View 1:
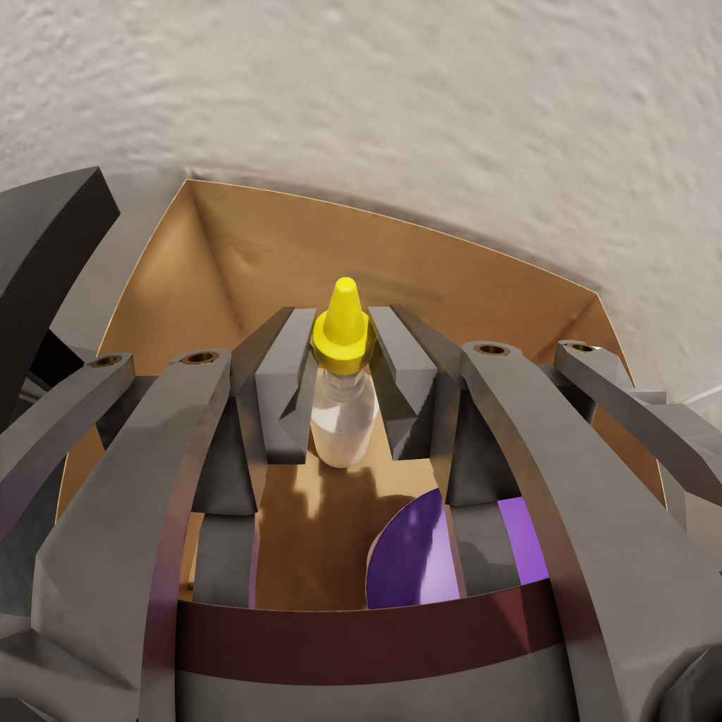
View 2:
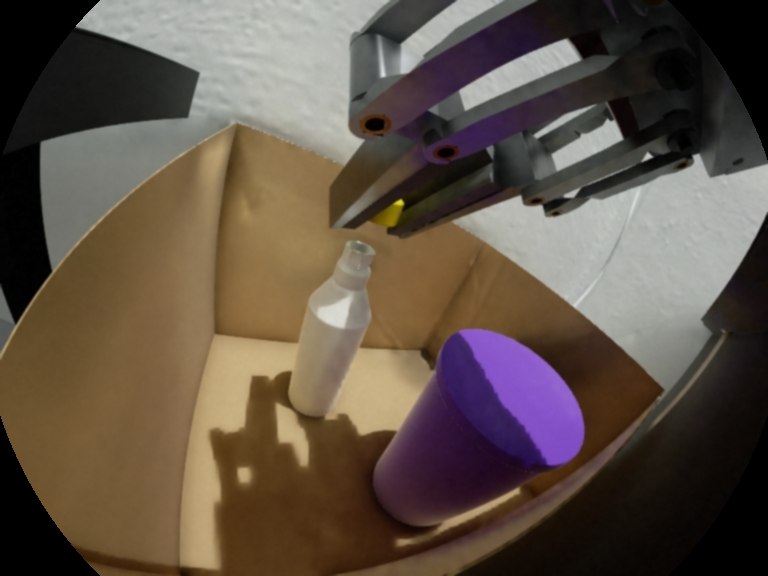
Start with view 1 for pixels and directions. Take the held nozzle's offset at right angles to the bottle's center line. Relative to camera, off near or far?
Near
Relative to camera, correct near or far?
Far
